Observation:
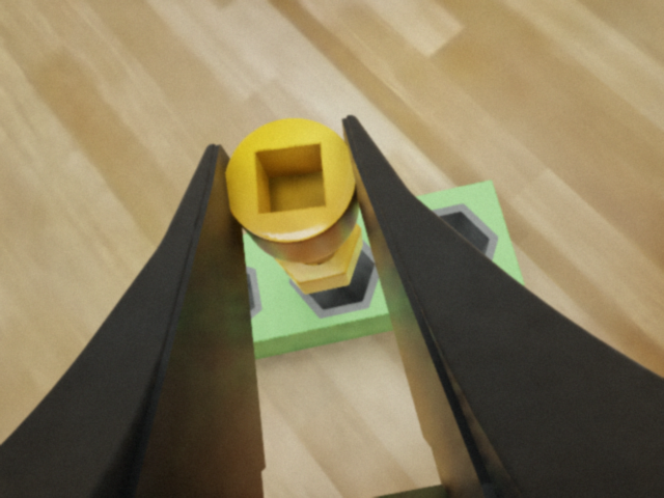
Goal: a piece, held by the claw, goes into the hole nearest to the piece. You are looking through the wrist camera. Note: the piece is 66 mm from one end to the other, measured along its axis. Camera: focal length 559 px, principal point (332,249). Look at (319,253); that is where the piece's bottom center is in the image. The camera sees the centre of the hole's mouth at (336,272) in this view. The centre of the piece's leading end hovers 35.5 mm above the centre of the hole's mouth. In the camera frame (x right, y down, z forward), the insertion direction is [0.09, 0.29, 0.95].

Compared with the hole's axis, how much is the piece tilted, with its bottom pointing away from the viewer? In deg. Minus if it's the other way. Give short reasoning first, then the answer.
If it were straight, the piece would be seen about 18° from end-on
It's seen about 15° from end-on
Its upper end leans 18 - 15 = 3° toward the viewer, so its bottom points away from the viewer
=> 3
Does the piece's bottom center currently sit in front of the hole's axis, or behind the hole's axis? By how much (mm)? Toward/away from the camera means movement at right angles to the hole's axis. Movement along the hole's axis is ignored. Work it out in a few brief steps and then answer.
Bottom at (319,253), hole at (336,272)
Gap along the axis ≈ 35.5 mm
Pushed straight in, it lands at (330,279)
Its miss has a component of 4.6 px toward the viewer
Scale that way ≈ 2.48 px/mm
Offset = 4.6 / 2.48 = 1.9 mm
=> 1.9 mm in front
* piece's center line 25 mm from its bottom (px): (311,232)
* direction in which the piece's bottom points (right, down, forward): [0.08, 0.25, 0.96]
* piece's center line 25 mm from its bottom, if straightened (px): (310,228)
